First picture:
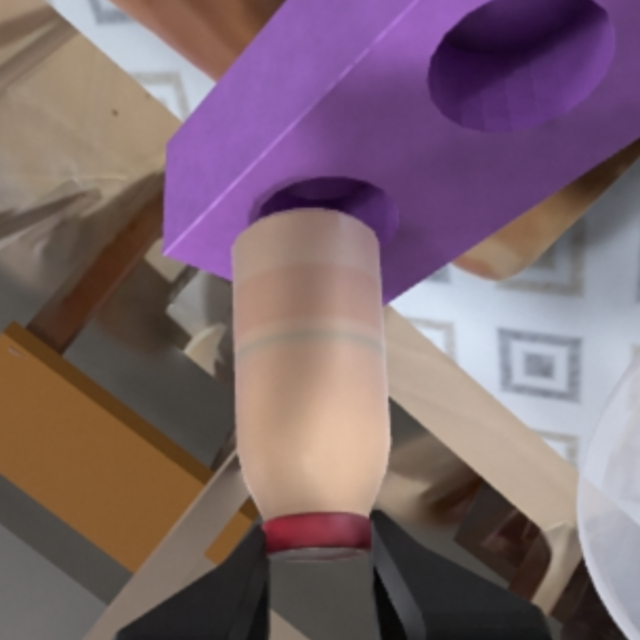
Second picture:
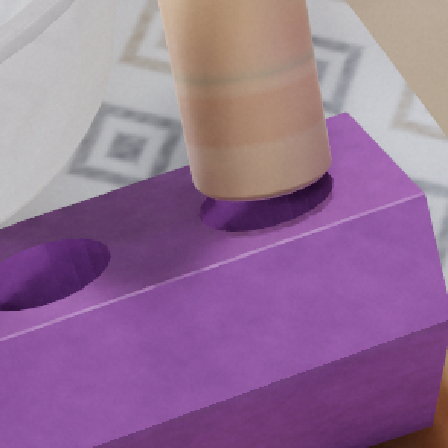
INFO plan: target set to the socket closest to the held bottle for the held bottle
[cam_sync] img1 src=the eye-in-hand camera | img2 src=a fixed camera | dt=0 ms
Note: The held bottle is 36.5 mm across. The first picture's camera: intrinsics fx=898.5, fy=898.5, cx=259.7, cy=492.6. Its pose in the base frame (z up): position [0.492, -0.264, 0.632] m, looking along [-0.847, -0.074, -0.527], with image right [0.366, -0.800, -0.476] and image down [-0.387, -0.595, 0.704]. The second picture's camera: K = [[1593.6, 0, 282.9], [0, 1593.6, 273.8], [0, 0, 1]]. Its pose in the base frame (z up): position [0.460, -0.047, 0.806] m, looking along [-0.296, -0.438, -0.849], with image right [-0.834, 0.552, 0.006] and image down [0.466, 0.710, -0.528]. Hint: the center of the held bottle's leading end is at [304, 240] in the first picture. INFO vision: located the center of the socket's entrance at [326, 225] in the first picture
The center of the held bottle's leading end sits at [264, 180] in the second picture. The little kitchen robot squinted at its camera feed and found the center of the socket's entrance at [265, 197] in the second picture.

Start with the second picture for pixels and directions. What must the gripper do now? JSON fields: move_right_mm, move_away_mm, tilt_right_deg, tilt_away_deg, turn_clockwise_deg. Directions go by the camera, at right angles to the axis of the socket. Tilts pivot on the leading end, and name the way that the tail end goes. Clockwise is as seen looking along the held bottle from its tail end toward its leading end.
{"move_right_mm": -0.8, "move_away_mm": 8.0, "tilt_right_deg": -5, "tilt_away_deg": -7, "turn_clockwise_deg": 0}
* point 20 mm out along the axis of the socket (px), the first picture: [329, 291]
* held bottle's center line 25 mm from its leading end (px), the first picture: [308, 333]
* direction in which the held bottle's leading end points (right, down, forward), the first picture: [-0.03, -0.98, 0.21]
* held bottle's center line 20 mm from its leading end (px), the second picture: [251, 108]
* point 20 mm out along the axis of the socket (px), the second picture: [247, 130]
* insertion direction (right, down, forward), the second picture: [0.24, 0.86, 0.46]
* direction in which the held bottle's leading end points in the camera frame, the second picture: [0.16, 0.92, 0.35]
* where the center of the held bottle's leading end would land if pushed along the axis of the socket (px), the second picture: [271, 208]
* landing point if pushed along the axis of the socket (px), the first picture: [303, 213]
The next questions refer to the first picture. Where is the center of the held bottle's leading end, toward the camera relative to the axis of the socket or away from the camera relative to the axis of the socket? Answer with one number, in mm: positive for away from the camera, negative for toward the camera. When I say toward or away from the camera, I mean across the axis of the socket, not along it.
-5.4
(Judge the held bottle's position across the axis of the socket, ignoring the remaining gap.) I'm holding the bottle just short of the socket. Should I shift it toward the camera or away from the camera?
I should shift it away from the camera.
